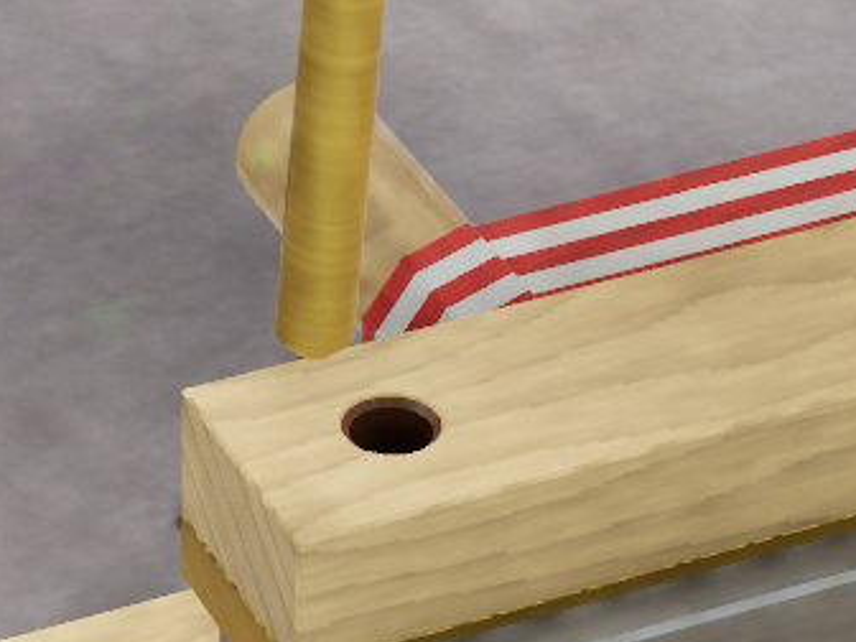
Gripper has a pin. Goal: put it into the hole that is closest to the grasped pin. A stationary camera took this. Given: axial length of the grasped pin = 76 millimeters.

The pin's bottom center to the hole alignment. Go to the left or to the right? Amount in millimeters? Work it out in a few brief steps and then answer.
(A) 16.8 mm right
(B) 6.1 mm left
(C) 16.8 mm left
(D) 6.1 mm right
Bottom at (312, 348), hole at (391, 423)
Gap along the axis ≈ 10.8 mm
Pushed straight in, it lands at (311, 465)
Its miss has a component of 79.4 px to the left
Scale that way ≈ 13.08 px/mm
Offset = 79.4 / 13.08 = 6.1 mm
Answer: D
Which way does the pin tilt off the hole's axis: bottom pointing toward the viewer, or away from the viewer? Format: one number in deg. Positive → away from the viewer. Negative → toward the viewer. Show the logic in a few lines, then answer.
If it were straight, the pin would be seen about 55° from end-on
It's seen about 59° from end-on
Its top leans 59 - 55 = 4° away from the viewer, so its bottom points toward the viewer
Answer: -4
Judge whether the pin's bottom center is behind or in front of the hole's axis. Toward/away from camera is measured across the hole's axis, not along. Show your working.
Bottom at (312, 348), hole at (391, 423)
Gap along the axis ≈ 10.8 mm
Pushed straight in, it lands at (311, 465)
Its miss has a component of 43.4 px toward the viewer
Scale that way ≈ 7.74 px/mm
Offset = 43.4 / 7.74 = 5.6 mm
Answer: In front
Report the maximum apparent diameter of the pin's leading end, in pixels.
80 px
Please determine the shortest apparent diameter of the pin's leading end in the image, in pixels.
41 px
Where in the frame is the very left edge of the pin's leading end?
(272, 345)
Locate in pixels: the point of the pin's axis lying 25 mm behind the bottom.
(339, 52)
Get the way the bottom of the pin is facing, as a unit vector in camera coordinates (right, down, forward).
[-0.05, 0.86, 0.51]
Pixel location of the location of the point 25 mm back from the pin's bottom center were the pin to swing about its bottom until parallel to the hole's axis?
(317, 63)
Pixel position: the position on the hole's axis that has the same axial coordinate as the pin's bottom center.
(394, 308)
